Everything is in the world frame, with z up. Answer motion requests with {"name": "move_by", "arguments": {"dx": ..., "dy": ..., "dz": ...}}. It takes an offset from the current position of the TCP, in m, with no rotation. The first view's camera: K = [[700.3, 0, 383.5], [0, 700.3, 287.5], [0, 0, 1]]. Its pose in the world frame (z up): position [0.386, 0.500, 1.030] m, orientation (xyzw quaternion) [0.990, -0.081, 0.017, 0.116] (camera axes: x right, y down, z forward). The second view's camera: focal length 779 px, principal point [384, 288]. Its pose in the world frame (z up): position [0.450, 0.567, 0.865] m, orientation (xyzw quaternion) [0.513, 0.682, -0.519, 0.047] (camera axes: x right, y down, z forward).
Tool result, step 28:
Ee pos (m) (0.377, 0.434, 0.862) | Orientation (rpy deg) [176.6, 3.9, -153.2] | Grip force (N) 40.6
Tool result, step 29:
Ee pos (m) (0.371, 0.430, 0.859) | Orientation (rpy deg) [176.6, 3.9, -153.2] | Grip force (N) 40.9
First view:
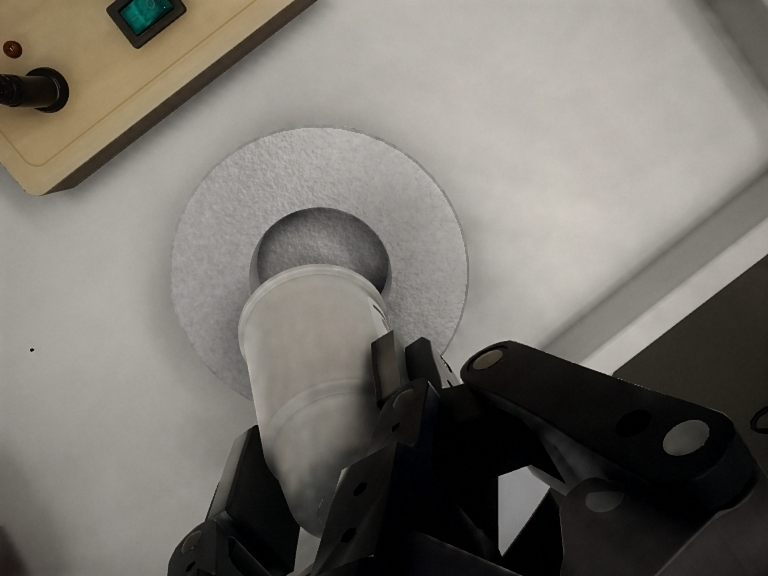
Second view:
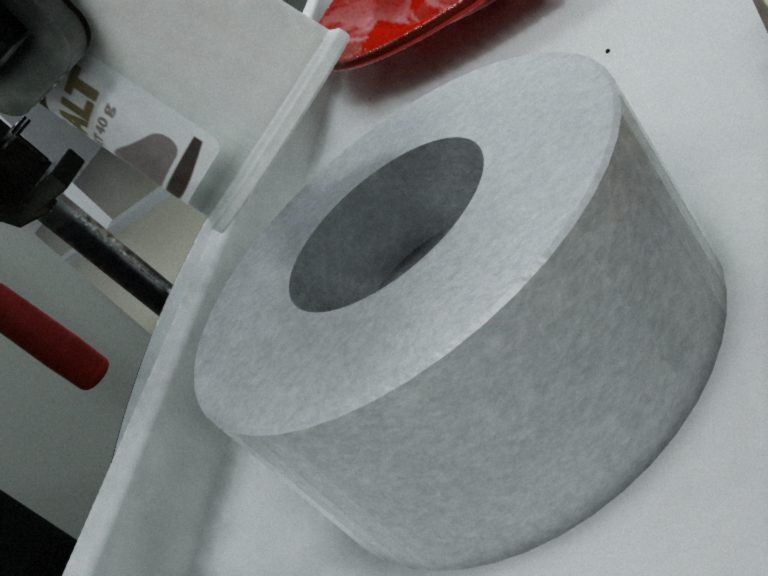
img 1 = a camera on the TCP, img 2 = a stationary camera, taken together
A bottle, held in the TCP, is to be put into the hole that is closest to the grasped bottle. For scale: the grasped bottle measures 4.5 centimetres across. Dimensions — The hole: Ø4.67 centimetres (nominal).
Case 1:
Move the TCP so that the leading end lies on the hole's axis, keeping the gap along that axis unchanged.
{"name": "move_by", "arguments": {"dx": 0.003, "dy": 0.010, "dz": 0.000}}
